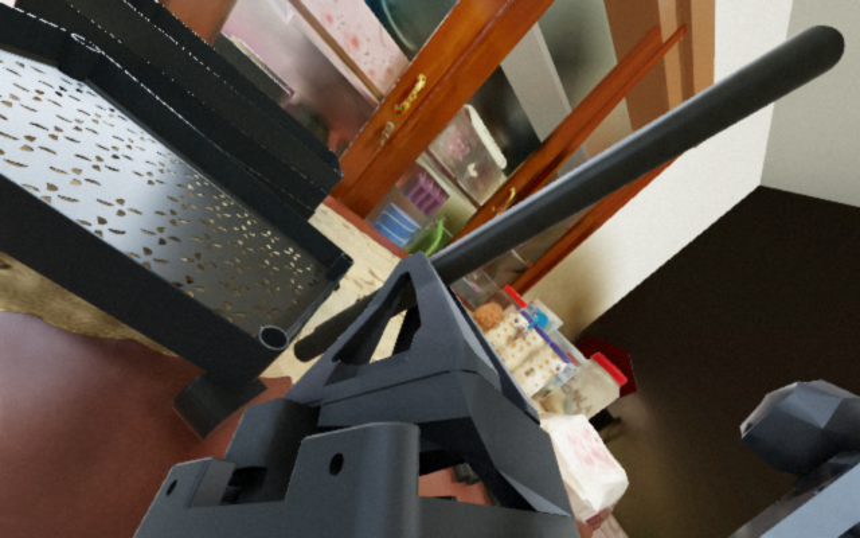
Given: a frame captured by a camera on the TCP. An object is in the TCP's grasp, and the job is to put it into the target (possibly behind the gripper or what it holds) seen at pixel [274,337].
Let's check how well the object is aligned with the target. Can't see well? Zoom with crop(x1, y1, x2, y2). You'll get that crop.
crop(230, 260, 370, 400)
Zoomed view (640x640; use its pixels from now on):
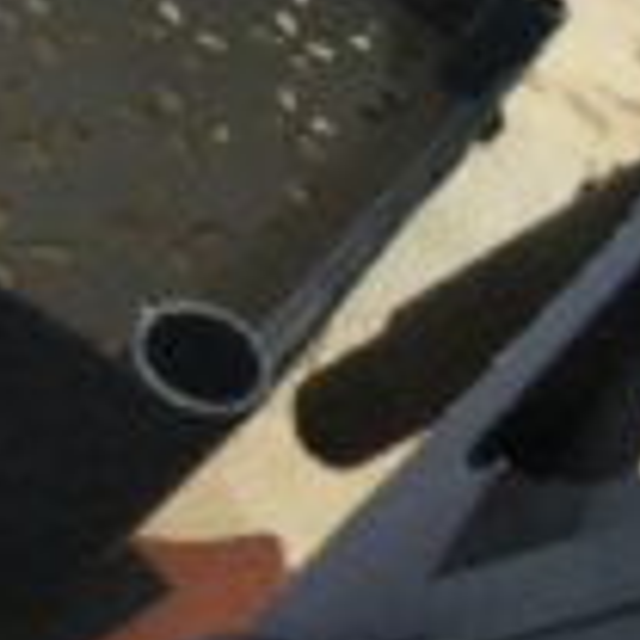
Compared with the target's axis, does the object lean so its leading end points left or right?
Left
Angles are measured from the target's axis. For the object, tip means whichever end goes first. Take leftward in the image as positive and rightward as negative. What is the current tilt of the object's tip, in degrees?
13°
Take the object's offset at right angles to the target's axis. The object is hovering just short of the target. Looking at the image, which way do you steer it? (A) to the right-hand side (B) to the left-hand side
B
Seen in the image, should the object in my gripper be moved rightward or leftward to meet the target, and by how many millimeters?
Leftward, 17.2 mm
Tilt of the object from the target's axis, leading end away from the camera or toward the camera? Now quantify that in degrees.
Away, 7 degrees
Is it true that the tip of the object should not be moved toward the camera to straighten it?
No
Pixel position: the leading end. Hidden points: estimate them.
(335, 421)
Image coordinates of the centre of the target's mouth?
(204, 356)
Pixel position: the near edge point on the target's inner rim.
(172, 387)
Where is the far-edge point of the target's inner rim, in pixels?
(234, 328)
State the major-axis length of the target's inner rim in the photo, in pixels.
119 px
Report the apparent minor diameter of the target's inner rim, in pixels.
82 px
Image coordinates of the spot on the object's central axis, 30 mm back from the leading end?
(512, 316)
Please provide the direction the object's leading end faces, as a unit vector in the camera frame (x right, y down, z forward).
[-0.83, 0.50, 0.25]
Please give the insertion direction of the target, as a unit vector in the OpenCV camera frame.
[-0.69, 0.70, 0.19]
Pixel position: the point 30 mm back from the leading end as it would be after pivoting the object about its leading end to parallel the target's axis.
(482, 263)
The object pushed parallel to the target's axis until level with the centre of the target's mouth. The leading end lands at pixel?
(320, 437)
